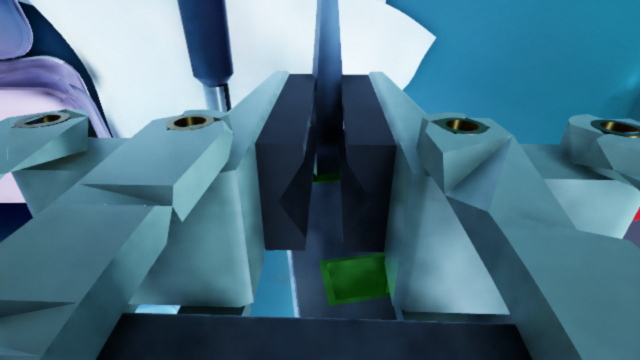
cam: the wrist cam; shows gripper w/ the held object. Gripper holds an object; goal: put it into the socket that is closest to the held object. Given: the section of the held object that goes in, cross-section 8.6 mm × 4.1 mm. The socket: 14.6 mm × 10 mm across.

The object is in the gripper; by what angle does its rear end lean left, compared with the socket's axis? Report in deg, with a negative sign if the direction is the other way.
0
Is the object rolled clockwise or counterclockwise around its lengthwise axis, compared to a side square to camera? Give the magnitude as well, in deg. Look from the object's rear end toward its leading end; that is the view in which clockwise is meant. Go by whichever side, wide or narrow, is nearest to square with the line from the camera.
26 degrees counterclockwise
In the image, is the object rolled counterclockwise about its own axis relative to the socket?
Yes
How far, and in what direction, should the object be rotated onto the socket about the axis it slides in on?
15 degrees clockwise
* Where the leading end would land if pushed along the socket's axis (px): [326, 172]
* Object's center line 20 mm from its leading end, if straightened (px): [326, 110]
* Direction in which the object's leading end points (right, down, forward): [0.00, 0.89, 0.46]
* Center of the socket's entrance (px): [327, 172]
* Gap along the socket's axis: 1 mm
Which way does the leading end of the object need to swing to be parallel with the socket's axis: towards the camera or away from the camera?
Away
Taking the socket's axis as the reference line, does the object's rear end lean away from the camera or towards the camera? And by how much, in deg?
5 degrees away
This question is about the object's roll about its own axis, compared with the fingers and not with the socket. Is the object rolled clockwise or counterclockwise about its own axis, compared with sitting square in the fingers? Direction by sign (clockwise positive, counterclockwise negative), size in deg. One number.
-26
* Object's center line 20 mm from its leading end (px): [326, 108]
